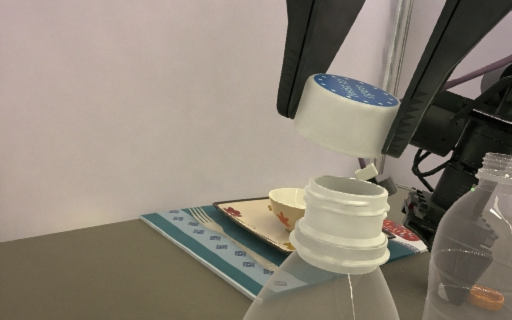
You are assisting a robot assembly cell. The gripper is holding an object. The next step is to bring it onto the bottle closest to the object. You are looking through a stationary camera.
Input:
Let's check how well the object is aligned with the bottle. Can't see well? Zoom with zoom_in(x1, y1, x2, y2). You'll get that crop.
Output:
zoom_in(210, 40, 410, 240)
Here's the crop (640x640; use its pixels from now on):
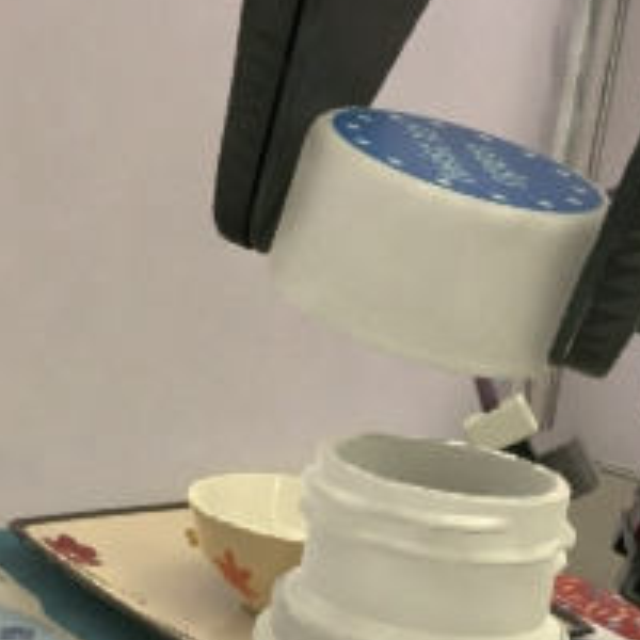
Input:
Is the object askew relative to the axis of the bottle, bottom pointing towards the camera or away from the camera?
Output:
away
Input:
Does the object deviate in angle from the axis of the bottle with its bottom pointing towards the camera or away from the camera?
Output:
away
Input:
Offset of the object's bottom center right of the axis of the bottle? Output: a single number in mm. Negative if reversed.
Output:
-5.2
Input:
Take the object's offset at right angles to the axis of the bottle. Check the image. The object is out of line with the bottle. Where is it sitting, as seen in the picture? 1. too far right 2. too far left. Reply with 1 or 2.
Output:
2
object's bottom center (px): (413, 305)
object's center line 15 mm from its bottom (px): (464, 162)
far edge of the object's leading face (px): (428, 261)
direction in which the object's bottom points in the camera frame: [-0.23, 0.87, 0.43]
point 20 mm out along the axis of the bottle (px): (474, 264)
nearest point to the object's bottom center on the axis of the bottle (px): (467, 314)
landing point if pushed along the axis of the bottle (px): (391, 452)
